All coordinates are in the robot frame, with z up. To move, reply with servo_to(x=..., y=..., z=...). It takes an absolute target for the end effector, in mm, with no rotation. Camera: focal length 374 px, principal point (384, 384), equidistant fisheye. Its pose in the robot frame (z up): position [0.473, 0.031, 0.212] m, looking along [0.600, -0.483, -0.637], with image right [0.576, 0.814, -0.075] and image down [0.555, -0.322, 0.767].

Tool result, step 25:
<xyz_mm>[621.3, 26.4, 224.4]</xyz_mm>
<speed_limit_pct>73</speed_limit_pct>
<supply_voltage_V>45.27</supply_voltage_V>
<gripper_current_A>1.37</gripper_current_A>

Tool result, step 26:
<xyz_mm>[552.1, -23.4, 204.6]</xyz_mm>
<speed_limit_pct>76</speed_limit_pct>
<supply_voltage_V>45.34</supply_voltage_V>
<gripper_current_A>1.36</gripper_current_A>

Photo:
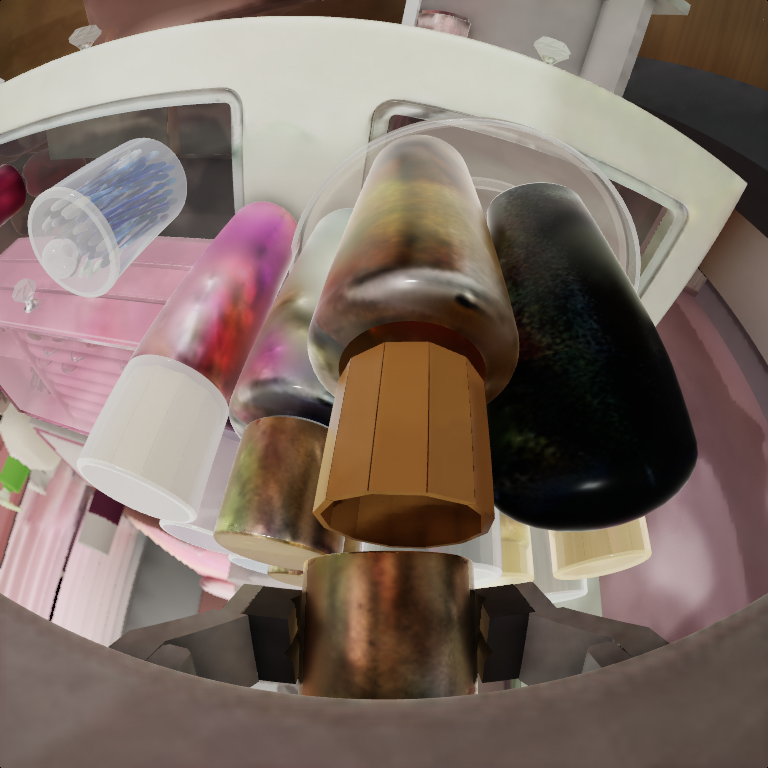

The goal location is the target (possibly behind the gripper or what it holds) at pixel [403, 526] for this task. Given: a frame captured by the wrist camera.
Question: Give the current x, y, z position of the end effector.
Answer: [552.1, -23.4, 204.6]

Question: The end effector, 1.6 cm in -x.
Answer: servo_to(x=536.1, y=-23.4, z=204.6)

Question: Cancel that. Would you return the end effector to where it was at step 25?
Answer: servo_to(x=621.3, y=26.4, z=224.4)

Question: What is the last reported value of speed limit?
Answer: 76%

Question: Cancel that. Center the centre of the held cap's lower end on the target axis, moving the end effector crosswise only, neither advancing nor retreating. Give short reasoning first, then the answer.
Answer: Now at [552.1, -23.4, 204.6]
Move by [-16.5, 14.5, 0.0]
x: 552.1 - 16.5 = 535.6
y: -23.4 + 14.5 = -8.9
z: 204.6 + 0.0 = 204.6
Final answer: servo_to(x=535.6, y=-8.9, z=204.6)
